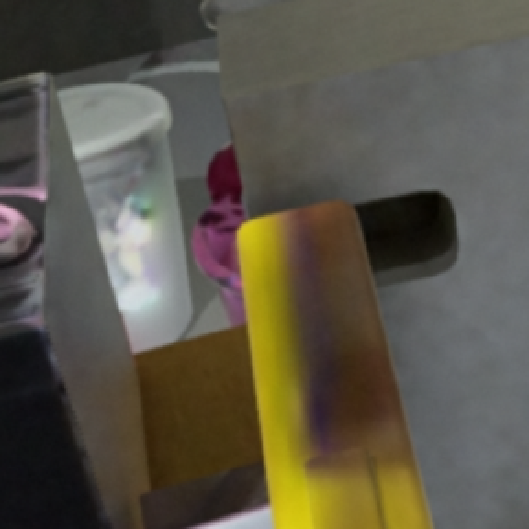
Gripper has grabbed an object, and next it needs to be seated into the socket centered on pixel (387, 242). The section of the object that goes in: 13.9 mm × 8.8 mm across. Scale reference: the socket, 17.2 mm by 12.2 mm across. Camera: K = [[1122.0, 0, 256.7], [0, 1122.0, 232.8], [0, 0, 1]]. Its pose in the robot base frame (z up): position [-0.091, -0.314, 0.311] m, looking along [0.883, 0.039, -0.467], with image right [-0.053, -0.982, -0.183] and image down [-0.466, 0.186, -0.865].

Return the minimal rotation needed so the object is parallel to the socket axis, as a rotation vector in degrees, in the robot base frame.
[0, 16, 0]

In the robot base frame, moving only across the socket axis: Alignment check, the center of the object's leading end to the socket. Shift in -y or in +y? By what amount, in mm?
-y, 11 mm

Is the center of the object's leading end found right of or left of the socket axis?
left

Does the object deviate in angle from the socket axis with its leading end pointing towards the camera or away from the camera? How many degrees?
towards, 16°

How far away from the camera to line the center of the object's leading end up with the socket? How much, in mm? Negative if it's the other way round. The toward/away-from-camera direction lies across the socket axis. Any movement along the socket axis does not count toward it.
9

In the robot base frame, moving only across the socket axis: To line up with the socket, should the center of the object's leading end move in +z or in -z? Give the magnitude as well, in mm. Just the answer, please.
-z, 8 mm

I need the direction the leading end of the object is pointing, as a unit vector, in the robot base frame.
[0.96, 0.00, 0.28]

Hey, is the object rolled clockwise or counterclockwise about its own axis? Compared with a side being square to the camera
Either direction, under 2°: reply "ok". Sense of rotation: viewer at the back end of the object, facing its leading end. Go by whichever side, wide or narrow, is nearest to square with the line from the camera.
counterclockwise

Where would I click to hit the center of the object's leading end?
(297, 225)

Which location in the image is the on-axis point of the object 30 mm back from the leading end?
(337, 440)

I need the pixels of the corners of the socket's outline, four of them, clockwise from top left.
(310, 213), (451, 184), (462, 270), (327, 297)

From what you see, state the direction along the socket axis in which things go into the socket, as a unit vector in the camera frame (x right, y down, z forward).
[-0.05, -0.47, 0.88]

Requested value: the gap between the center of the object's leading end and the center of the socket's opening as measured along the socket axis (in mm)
7 mm

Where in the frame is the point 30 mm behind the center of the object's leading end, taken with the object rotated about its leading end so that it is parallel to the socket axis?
(325, 377)

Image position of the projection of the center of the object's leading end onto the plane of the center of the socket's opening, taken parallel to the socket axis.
(292, 199)

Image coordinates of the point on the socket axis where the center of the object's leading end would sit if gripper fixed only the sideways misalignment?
(396, 269)
